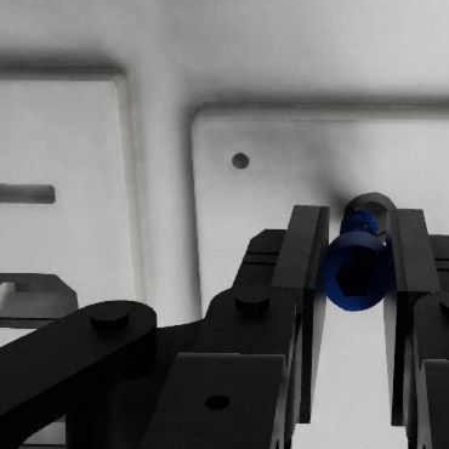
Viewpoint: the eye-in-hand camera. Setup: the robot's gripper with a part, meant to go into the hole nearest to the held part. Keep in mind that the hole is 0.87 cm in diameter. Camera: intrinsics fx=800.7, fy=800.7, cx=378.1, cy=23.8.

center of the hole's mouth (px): (371, 219)
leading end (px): (359, 227)
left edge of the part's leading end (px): (340, 225)
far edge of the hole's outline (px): (369, 237)
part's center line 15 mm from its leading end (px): (357, 252)
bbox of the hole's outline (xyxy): [352, 201, 391, 236]
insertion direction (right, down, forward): [0.03, -0.25, 0.97]
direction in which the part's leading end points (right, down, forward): [0.00, -0.09, 1.00]
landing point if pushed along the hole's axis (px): (360, 219)
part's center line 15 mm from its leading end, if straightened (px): (355, 264)

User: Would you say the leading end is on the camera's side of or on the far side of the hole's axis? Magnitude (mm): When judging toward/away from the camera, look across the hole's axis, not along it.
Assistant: 0.4 mm to the far side

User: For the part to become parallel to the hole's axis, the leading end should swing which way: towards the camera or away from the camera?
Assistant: towards

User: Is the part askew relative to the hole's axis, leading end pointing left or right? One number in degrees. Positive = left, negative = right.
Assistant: 1
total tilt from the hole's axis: 10°
